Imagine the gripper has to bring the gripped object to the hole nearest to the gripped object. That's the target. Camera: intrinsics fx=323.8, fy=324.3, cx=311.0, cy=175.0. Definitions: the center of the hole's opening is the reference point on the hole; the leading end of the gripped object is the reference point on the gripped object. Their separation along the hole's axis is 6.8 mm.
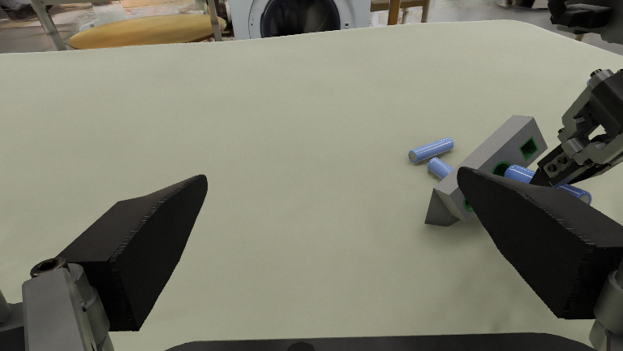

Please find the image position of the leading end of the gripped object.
(511, 173)

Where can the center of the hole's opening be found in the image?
(501, 174)

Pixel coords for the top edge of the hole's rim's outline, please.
(505, 163)

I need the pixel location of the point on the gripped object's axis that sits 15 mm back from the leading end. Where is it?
(525, 179)

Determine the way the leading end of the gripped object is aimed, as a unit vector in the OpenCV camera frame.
[-0.23, -0.34, 0.91]

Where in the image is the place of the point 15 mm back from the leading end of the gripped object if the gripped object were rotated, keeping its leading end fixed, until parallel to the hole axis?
(526, 177)

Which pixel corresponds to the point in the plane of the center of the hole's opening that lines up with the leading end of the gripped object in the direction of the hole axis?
(505, 171)

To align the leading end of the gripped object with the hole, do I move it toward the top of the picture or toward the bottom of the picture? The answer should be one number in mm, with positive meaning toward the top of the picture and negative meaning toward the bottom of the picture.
-3

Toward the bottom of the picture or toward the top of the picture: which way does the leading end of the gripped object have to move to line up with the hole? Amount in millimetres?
down, 3 mm

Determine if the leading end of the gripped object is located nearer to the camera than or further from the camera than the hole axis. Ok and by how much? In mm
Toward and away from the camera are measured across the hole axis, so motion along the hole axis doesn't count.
further, 3 mm

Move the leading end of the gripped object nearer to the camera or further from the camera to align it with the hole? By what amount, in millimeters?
nearer, 3 mm
